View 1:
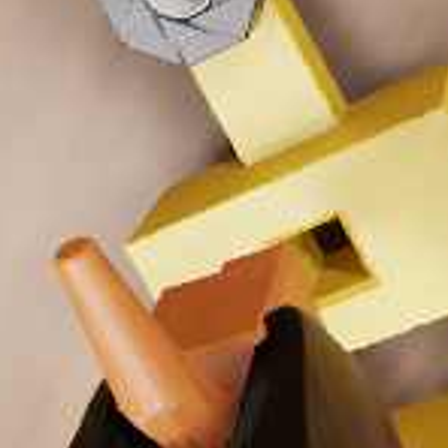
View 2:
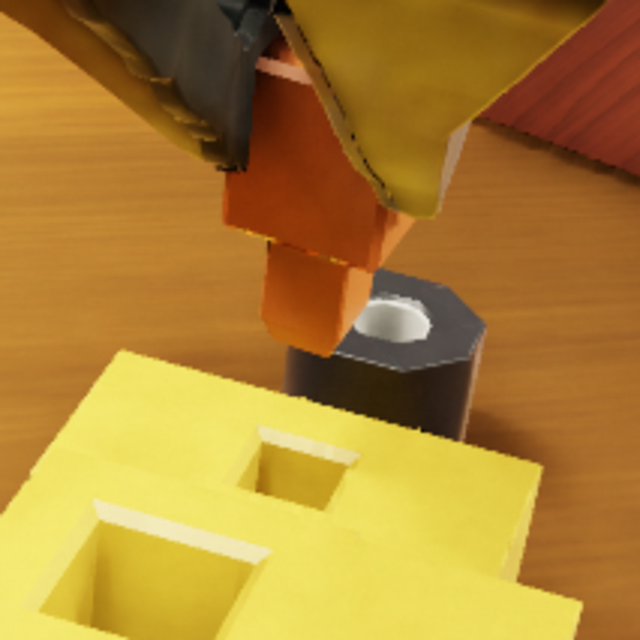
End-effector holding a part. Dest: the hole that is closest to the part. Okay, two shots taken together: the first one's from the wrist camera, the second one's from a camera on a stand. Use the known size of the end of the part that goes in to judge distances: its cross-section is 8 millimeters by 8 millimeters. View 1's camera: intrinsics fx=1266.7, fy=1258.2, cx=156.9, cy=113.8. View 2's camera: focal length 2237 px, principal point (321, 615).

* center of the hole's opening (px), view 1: (321, 263)
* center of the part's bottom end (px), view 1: (273, 270)
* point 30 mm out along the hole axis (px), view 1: (276, 390)
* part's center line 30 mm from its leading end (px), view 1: (221, 423)
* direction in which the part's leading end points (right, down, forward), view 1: [0.24, -0.35, 0.90]
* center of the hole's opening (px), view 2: (293, 468)
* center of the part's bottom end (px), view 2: (310, 335)
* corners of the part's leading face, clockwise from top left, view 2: (291, 307), (357, 328), (330, 364), (263, 342)
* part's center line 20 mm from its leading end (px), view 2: (336, 146)
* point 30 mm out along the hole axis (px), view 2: (335, 185)
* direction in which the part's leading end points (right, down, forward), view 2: [-0.11, 0.74, 0.66]
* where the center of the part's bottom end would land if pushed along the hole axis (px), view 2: (296, 435)
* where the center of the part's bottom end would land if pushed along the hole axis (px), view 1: (290, 230)

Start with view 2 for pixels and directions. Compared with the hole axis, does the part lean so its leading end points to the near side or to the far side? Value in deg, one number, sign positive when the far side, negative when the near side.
3

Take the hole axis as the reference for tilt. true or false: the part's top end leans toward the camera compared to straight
true

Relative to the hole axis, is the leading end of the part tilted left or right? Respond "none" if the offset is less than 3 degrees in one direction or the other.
none

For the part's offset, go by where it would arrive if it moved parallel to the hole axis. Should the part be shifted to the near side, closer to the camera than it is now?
Yes

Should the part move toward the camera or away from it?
toward

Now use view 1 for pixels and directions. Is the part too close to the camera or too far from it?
Too close

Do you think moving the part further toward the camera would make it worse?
Yes

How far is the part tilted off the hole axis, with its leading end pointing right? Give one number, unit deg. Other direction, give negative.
-2

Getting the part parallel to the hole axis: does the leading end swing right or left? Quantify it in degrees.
right, 2 degrees
